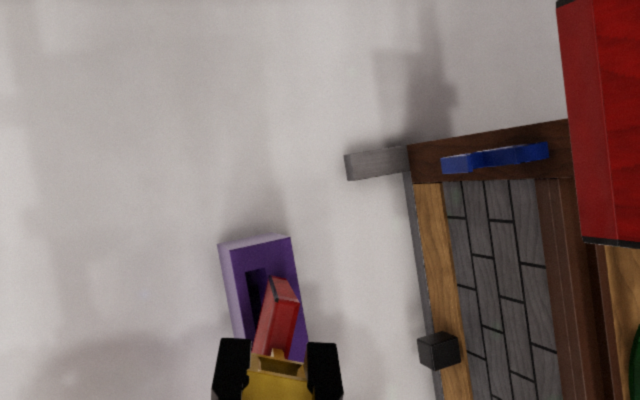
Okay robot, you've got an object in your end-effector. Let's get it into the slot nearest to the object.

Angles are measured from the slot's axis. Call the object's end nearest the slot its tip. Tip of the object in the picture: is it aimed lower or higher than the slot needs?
lower
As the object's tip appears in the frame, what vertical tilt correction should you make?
Tip tilted up
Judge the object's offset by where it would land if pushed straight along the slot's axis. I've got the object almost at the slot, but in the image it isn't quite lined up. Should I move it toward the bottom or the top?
top
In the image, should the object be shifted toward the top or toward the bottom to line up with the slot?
Toward the top
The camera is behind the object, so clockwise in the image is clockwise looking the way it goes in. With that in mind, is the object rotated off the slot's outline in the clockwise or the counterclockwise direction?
It's rotated off in the clockwise direction.
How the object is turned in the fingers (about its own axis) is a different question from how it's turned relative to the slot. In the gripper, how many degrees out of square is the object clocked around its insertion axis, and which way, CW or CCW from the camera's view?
8° CW
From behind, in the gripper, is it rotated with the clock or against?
with
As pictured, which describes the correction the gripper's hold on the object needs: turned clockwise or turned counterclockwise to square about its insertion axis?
It needs to be turned counterclockwise.
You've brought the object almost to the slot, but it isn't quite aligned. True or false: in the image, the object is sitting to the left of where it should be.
False
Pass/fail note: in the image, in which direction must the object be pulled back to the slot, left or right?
Left
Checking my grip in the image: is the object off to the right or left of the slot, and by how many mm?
Right, 1 mm
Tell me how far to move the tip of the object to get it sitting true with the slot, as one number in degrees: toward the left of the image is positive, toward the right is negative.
13°
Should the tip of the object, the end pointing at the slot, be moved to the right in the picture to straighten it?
No
